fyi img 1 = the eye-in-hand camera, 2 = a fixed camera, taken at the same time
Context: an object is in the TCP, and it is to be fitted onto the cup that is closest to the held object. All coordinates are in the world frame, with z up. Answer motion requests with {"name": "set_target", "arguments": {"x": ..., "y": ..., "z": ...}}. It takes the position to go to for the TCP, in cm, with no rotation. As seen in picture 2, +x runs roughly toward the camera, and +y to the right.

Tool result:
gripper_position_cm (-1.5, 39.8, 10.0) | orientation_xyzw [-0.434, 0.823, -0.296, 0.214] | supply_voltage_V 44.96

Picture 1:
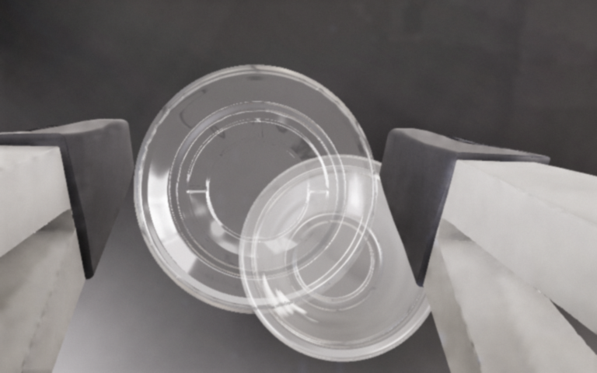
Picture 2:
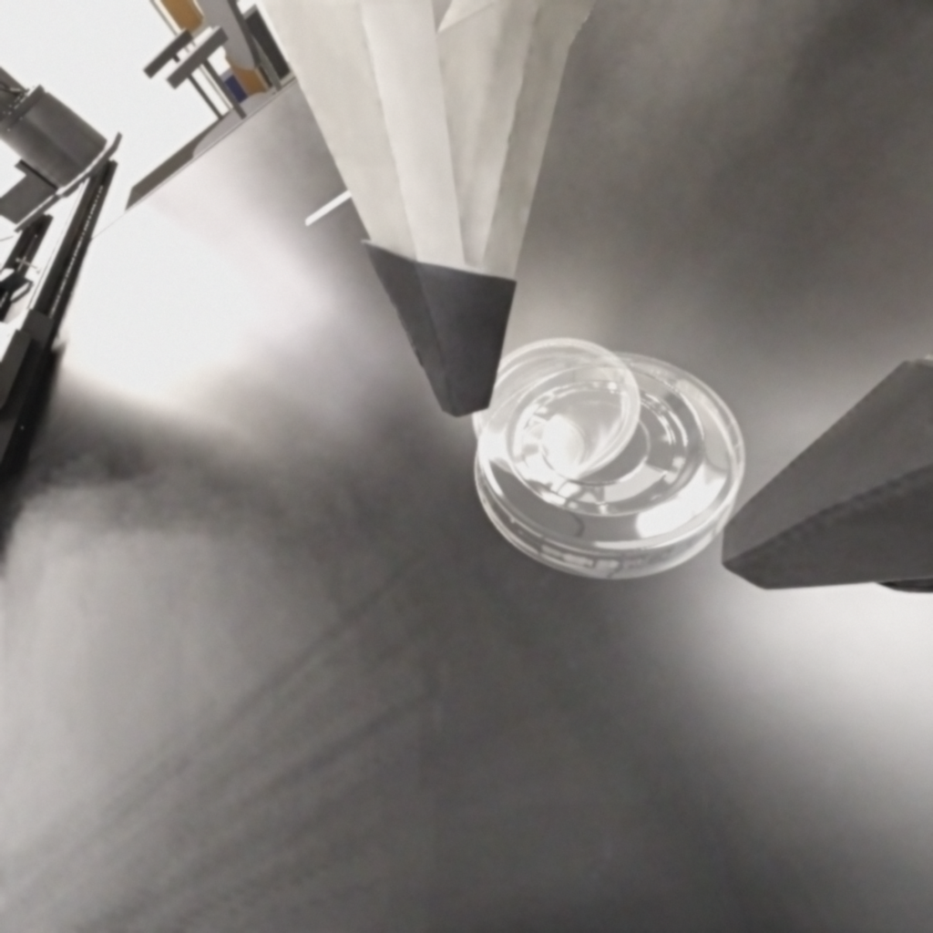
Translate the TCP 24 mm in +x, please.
{"name": "set_target", "arguments": {"x": 0.9, "y": 39.8, "z": 10.0}}
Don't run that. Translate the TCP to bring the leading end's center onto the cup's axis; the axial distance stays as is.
{"name": "set_target", "arguments": {"x": -3.4, "y": 39.0, "z": 10.0}}
